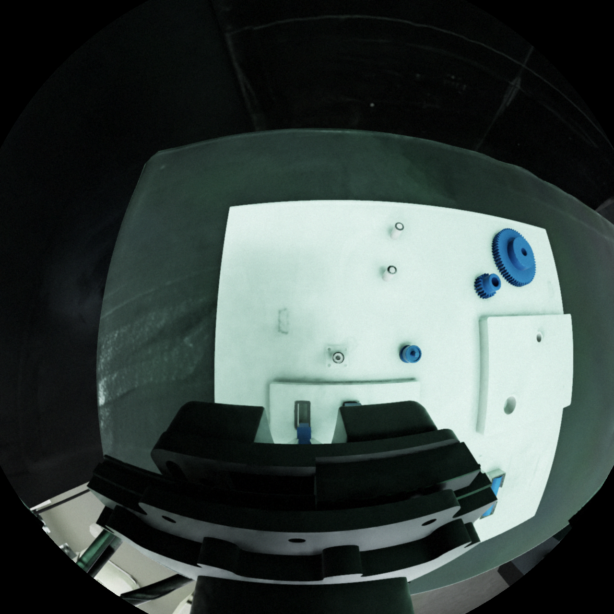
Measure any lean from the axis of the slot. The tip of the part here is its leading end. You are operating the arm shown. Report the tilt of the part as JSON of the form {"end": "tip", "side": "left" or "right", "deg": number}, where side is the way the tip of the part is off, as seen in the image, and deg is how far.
{"end": "tip", "side": "left", "deg": 7}

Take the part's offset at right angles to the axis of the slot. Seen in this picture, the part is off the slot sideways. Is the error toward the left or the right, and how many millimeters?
Toward the right, 5.2 mm

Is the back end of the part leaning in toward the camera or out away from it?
away

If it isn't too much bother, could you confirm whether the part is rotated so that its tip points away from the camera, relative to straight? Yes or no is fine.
No

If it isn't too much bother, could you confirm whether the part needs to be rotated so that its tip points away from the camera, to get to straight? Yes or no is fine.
Yes

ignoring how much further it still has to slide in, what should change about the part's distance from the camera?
make it closer
